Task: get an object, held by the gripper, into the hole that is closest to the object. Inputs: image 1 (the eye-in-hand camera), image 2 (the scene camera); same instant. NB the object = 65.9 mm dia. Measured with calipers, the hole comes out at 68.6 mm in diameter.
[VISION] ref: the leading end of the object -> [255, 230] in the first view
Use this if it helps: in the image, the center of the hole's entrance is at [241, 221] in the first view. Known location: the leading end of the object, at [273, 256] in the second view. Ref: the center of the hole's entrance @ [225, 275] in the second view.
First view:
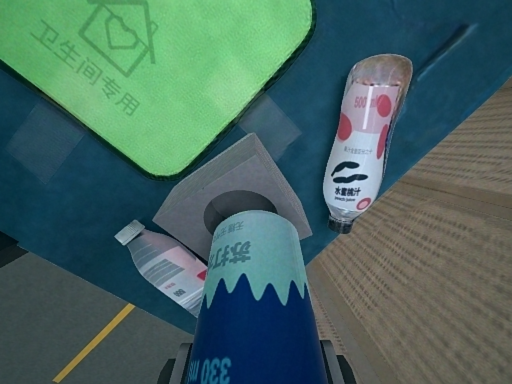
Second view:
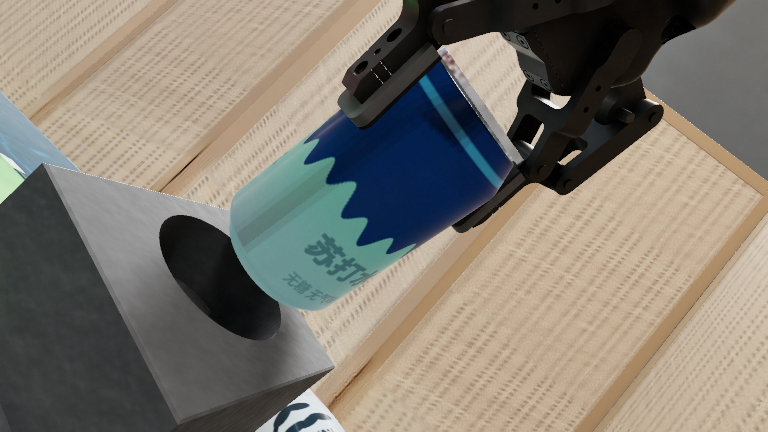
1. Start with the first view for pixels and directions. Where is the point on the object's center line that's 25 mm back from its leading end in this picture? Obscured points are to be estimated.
[255, 259]
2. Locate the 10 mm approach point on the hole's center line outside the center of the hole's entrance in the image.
[240, 229]
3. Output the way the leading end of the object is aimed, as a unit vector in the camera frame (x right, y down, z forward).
[-0.01, -0.68, 0.73]
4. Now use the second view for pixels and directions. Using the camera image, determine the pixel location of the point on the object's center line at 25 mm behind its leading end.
[314, 227]
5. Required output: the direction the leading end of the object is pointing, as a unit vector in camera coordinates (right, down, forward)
[-0.79, 0.55, 0.28]
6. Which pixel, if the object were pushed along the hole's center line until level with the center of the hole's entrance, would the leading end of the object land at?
[245, 280]
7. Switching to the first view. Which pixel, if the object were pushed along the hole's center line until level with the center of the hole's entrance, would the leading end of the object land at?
[255, 216]
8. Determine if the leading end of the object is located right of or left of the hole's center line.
Right
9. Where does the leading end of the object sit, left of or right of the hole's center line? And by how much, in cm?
1.3 cm right
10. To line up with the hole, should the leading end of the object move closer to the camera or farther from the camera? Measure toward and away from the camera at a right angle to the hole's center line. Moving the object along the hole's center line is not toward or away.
Farther
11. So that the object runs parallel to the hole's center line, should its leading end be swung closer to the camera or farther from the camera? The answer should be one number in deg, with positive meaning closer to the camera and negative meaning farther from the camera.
-9
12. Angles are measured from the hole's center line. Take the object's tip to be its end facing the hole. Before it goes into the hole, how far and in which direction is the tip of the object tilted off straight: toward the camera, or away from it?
9° toward the camera
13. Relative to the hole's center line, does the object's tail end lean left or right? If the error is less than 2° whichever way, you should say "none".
none
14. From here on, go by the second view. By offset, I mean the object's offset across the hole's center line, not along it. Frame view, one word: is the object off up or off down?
down
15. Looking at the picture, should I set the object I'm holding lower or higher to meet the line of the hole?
higher
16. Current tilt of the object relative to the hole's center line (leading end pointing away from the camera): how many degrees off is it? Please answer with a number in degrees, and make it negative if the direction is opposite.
+8
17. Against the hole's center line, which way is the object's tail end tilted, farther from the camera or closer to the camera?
Closer
